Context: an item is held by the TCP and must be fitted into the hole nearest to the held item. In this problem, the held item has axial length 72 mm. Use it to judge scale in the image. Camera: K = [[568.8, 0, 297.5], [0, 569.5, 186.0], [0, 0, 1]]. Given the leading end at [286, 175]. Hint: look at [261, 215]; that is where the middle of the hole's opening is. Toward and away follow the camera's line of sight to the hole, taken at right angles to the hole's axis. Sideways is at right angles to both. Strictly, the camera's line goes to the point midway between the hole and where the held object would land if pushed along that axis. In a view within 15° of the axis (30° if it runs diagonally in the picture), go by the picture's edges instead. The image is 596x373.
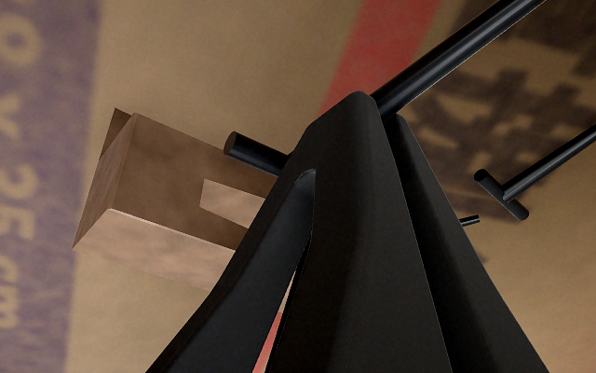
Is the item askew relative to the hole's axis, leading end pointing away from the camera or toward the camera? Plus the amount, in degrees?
Away, 1°
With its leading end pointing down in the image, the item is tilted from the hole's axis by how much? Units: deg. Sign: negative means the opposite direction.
0
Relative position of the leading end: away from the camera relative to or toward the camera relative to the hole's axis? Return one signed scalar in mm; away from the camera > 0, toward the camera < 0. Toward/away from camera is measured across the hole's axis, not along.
-8.1
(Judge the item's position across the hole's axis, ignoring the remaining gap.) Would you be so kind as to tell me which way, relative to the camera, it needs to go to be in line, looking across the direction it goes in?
Away from the camera
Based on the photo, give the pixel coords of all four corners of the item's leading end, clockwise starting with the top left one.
[225, 139], [342, 190], [341, 208], [221, 158]
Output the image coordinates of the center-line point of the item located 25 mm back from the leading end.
[369, 113]
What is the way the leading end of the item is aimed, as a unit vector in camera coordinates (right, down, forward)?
[-0.56, 0.39, 0.73]
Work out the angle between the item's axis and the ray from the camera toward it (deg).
43°
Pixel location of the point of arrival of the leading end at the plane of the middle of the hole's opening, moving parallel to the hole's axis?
[229, 218]
